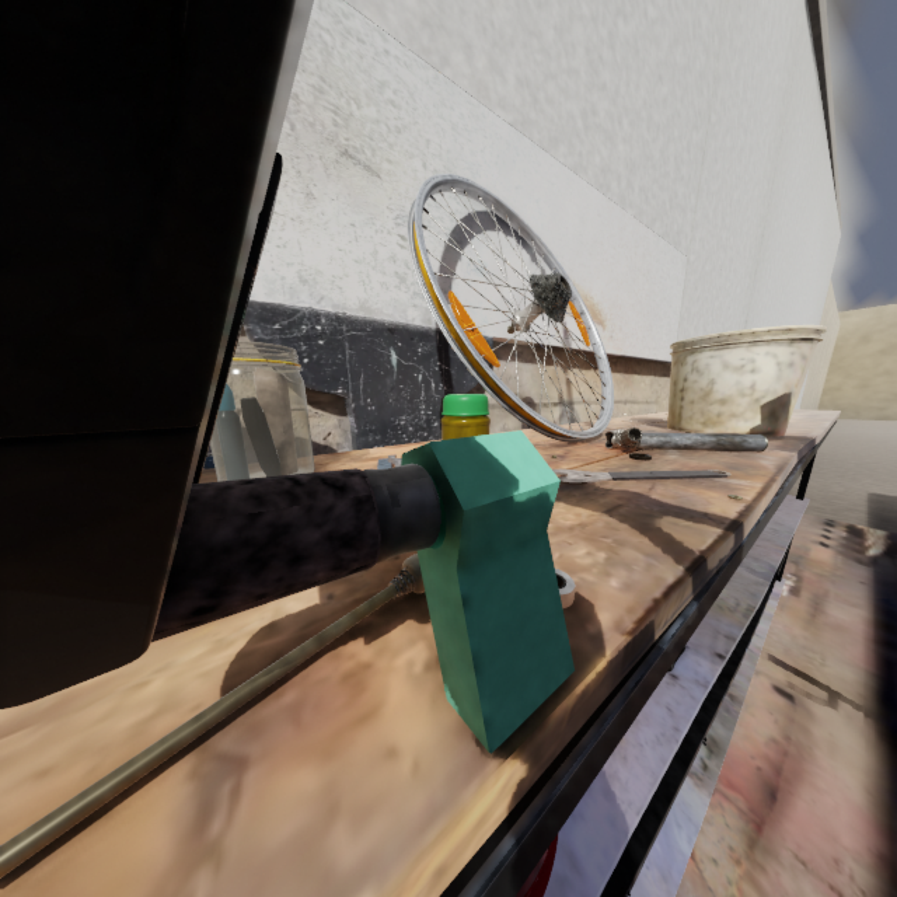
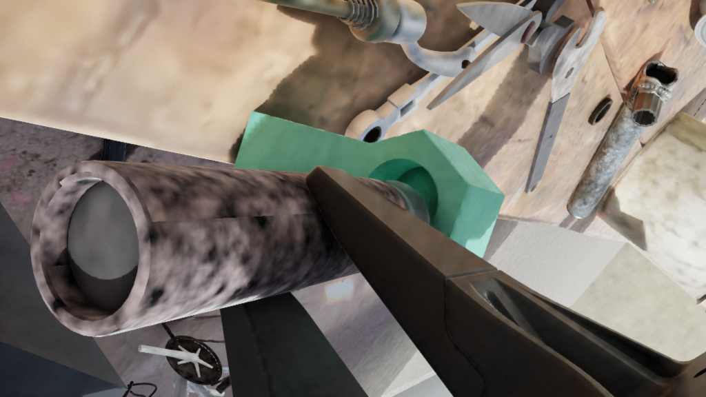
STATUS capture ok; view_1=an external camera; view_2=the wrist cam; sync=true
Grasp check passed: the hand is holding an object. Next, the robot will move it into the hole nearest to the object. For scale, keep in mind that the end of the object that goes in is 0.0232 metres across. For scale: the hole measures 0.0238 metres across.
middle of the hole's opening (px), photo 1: (424, 508)
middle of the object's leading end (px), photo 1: (421, 504)
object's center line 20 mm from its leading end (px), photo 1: (345, 521)
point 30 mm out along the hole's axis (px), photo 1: (313, 539)
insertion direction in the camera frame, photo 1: [0.84, -0.12, 0.53]
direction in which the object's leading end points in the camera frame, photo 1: [0.81, -0.07, 0.58]
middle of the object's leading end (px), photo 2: (392, 220)
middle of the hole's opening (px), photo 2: (398, 199)
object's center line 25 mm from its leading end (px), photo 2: (350, 224)
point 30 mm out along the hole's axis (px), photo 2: (346, 190)
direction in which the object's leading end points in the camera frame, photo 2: [0.46, 0.00, 0.89]
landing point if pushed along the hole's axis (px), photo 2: (398, 221)
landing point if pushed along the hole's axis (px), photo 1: (432, 501)

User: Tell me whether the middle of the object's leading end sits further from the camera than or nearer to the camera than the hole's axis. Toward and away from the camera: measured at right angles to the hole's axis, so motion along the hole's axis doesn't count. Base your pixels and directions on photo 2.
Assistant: nearer

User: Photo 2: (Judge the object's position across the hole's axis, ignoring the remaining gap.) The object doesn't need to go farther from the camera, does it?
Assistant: Yes, it does.

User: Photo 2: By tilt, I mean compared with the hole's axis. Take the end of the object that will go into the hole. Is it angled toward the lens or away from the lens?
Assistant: Away from the lens

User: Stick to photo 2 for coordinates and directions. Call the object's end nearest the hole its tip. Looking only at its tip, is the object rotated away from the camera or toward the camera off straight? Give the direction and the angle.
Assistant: Away from the camera, 2°

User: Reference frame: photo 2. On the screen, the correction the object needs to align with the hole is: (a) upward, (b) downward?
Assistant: (a) upward

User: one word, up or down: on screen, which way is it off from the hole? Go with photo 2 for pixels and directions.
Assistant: down

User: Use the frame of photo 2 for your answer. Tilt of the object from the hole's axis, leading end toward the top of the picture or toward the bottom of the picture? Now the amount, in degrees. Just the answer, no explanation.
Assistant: 4° up

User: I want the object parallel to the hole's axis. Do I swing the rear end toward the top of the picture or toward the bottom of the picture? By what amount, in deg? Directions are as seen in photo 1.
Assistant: 2° down

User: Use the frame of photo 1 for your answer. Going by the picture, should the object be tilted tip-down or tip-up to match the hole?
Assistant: tip-up

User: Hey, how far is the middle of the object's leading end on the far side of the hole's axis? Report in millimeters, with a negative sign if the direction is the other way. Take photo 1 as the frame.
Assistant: -6.0

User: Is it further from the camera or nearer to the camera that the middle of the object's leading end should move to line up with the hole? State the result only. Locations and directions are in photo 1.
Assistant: further
